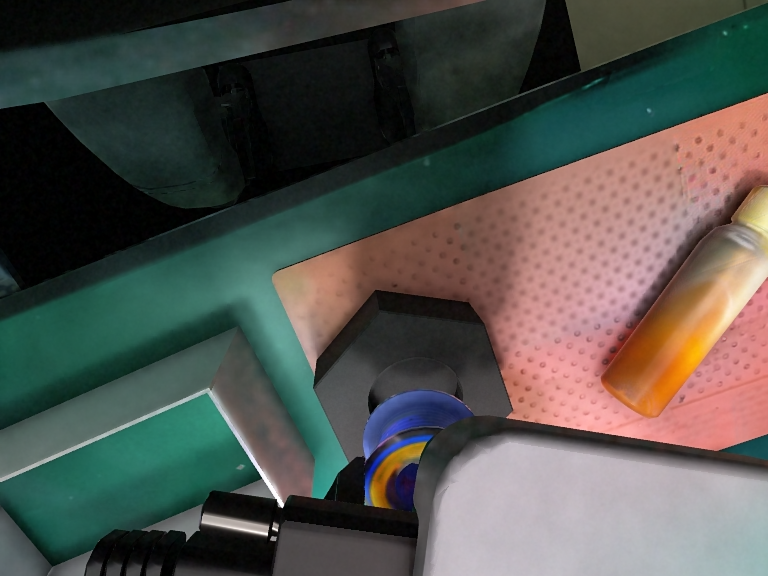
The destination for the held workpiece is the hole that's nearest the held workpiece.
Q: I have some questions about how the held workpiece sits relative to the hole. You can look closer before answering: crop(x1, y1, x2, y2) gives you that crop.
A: crop(280, 230, 580, 530)
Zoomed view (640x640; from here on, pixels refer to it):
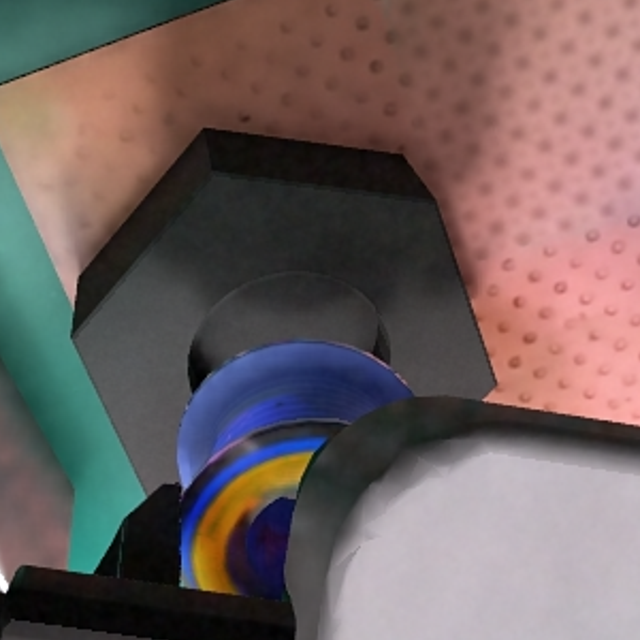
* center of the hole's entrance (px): [289, 363]
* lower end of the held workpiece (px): [302, 448]
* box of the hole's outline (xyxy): [188, 271, 389, 450]
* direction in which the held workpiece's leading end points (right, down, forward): [0.04, -0.29, 0.96]
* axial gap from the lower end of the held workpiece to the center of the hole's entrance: 43.8 mm
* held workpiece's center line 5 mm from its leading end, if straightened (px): [306, 466]
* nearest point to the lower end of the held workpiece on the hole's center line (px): [324, 490]
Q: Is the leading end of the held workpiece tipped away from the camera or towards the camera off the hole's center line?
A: away
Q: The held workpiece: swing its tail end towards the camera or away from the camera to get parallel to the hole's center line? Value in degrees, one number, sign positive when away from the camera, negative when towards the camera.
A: +2
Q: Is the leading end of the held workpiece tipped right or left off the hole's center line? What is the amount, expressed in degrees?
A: right, 7 degrees
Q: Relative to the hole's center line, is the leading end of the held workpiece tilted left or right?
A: right
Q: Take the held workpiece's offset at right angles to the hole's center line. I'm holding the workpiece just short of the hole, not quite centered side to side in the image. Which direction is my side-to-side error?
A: Leftward.
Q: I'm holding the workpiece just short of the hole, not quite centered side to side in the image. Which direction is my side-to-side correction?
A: Rightward.
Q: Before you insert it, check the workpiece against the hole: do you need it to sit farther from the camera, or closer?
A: Farther
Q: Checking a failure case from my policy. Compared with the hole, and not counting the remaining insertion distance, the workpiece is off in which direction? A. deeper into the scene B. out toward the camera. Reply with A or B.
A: B
